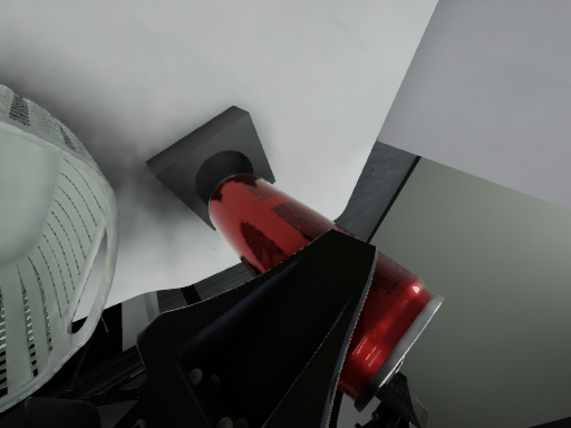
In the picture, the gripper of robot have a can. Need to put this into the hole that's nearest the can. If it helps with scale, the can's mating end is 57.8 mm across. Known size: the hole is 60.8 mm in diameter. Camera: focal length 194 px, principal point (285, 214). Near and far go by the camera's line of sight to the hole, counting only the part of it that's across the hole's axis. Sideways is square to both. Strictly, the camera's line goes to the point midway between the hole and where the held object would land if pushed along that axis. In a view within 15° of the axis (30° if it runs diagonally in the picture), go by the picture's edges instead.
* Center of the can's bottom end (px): (238, 201)
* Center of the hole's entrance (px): (227, 181)
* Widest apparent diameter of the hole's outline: 63 px
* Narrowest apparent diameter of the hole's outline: 52 px
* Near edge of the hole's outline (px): (205, 160)
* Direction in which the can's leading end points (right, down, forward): [-0.60, -0.45, 0.66]
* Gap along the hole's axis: 28.3 mm
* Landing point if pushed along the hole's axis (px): (223, 187)
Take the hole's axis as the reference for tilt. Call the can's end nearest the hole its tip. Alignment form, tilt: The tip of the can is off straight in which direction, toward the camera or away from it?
The tip is off straight by 8° away from the camera.
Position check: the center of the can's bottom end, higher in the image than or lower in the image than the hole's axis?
Lower
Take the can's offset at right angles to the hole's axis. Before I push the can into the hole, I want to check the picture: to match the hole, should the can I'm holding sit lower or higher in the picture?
higher
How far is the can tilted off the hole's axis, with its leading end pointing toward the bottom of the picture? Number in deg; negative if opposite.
1
